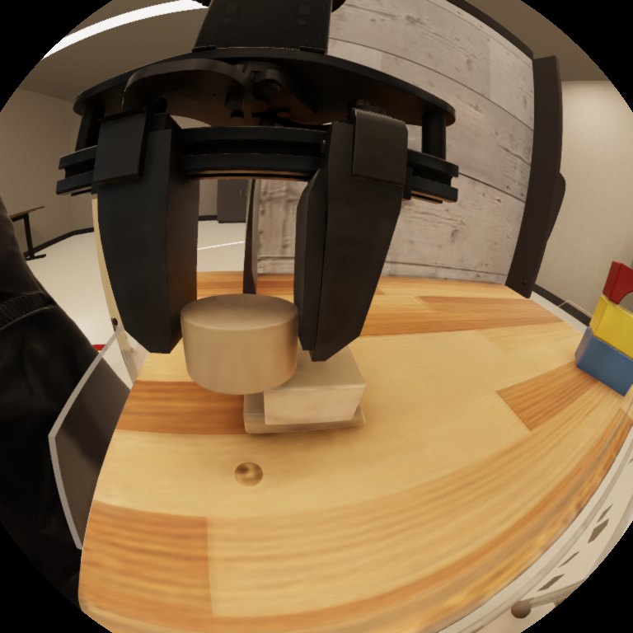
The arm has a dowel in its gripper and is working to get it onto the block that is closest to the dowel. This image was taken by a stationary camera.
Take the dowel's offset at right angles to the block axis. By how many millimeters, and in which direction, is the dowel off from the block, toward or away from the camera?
16.3 mm toward the camera
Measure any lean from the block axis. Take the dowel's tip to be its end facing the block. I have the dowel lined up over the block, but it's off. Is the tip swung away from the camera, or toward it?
Toward the camera.
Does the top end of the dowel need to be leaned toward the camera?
Yes
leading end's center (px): (241,364)
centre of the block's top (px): (309,356)
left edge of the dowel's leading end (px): (189,361)
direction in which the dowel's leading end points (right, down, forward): [-0.07, 0.95, 0.30]
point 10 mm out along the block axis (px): (312,329)
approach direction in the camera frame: [-0.09, 0.88, 0.47]
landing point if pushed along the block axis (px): (244,391)
